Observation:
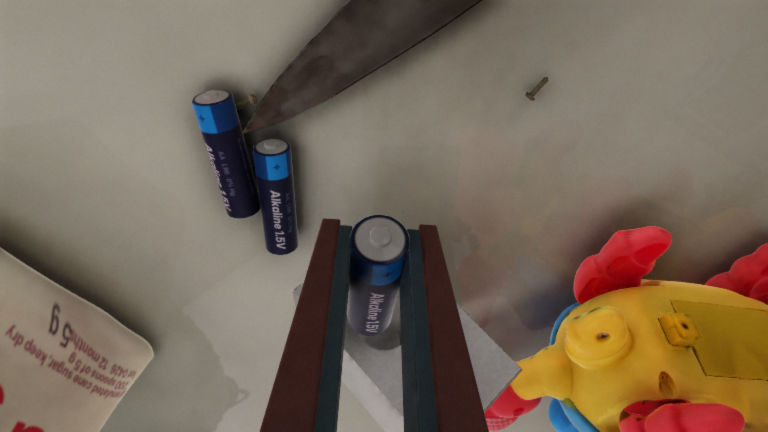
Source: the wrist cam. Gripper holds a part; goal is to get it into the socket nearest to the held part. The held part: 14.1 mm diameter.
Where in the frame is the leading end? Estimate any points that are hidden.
(369, 314)
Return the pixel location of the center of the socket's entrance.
(383, 321)
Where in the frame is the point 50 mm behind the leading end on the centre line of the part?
(380, 236)
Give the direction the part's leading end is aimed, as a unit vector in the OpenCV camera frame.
[-0.08, 0.54, 0.84]
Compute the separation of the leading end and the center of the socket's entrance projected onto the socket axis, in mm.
5.7 mm
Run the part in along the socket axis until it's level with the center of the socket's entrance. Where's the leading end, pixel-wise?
(368, 319)
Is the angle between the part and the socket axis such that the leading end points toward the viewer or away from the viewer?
Toward
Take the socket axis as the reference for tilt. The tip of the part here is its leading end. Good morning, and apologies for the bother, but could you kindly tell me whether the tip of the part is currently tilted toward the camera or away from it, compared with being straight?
Toward
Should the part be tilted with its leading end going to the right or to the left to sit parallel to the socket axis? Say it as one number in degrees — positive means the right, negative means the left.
-2
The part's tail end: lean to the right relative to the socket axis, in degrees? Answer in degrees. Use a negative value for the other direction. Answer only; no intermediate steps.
-2
